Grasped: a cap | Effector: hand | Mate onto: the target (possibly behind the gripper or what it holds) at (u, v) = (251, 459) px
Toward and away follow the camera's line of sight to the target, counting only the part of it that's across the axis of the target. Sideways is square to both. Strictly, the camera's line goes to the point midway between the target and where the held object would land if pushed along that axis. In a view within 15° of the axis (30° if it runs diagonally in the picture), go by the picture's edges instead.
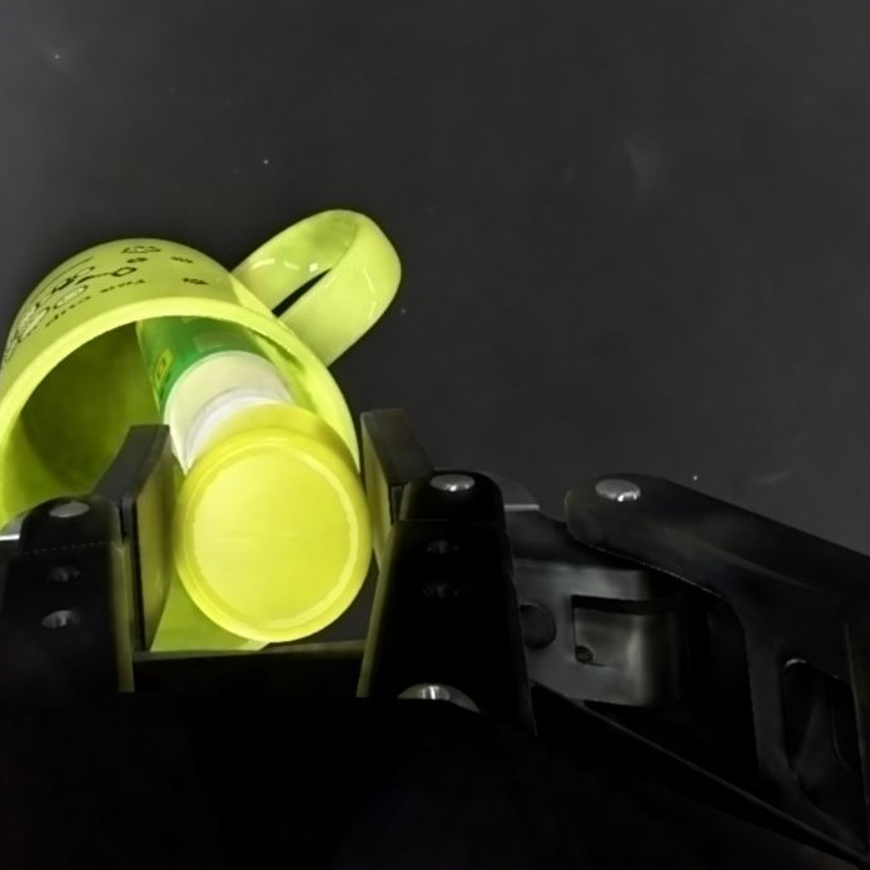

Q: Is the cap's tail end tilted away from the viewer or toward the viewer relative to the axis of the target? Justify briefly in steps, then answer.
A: Leading end at (274,492)
20 mm back along its center line: (272,519)
If it were straight, that would be at (302,544)
The difference has a component of 33.7 px toward the viewer
At about 6.01 px/mm, that's 33.7 / 6.01 = 5.6 mm
Its tail end leans asin(5.6 / 20) = 16° that way, so its leading end points away from the viewer
Answer: Toward

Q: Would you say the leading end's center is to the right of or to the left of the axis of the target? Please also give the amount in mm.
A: Right, 0.9 mm

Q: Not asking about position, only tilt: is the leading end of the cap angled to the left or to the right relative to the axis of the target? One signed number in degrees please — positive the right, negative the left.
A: 7

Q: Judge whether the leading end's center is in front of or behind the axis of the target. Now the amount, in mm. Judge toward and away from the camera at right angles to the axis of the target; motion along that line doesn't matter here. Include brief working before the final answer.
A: Leading end at (274,492), target at (251,459)
Gap along the axis ≈ 20.1 mm
Pushed straight on, it lands at (252,450)
Its miss has a component of 7.5 px toward the viewer
Scale that way ≈ 4.81 px/mm
Offset = 7.5 / 4.81 = 1.6 mm
Answer: In front, 1.6 mm

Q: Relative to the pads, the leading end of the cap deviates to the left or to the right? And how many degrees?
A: 0 deg
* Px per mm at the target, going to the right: 5.1
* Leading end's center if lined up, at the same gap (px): (274,502)
